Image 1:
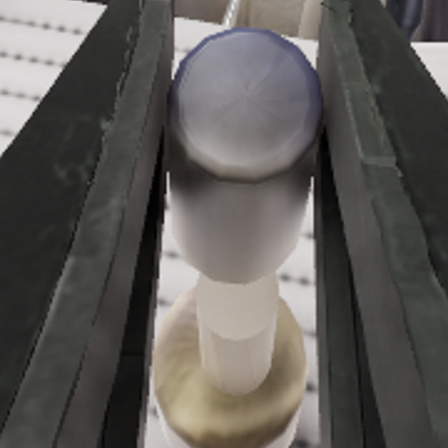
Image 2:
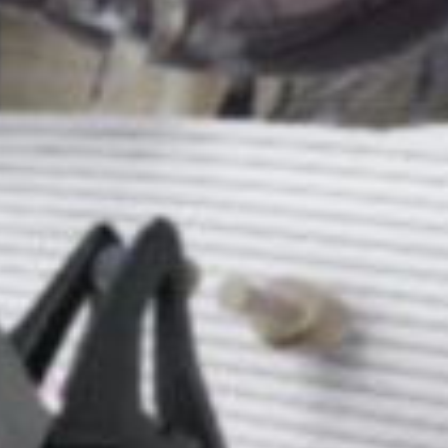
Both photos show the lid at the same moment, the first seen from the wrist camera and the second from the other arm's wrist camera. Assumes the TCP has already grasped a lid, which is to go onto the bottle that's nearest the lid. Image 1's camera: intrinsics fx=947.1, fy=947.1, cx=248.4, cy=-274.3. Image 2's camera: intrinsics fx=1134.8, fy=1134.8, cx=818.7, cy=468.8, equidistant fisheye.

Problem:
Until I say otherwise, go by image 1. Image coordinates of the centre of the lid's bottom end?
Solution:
x=237, y=212

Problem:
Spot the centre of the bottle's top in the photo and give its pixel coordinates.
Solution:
x=237, y=291

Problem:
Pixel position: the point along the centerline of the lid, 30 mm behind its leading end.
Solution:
x=243, y=128

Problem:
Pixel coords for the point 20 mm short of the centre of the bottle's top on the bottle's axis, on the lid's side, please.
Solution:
x=238, y=243

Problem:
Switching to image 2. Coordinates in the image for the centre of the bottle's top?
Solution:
x=231, y=294

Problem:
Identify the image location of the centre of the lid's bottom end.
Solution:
x=180, y=279

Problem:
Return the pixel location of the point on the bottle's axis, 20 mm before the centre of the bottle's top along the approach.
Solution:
x=200, y=284

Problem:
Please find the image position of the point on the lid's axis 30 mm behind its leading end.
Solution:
x=127, y=271

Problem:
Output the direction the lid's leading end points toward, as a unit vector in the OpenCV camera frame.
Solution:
[0.00, -0.07, 1.00]

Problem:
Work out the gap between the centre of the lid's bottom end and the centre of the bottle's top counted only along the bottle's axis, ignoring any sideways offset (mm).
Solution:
31.9 mm

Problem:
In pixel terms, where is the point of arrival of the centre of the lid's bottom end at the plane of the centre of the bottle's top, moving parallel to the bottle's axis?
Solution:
x=230, y=295

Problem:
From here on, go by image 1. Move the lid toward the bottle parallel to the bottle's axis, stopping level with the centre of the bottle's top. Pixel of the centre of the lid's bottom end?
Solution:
x=236, y=293

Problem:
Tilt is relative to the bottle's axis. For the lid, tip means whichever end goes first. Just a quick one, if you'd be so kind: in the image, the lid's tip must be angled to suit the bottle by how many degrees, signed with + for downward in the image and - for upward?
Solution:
+5°

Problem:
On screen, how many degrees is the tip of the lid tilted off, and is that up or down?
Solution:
5°, up

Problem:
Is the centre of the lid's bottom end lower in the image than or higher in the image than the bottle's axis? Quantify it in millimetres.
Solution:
lower, 0.3 mm

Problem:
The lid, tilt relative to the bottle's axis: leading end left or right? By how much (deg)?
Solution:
left, 1°

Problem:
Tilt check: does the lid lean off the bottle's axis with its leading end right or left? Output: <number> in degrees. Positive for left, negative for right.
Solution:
1

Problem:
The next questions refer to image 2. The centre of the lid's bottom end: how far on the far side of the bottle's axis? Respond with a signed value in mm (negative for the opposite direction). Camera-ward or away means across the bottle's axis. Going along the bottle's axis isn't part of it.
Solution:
0.0
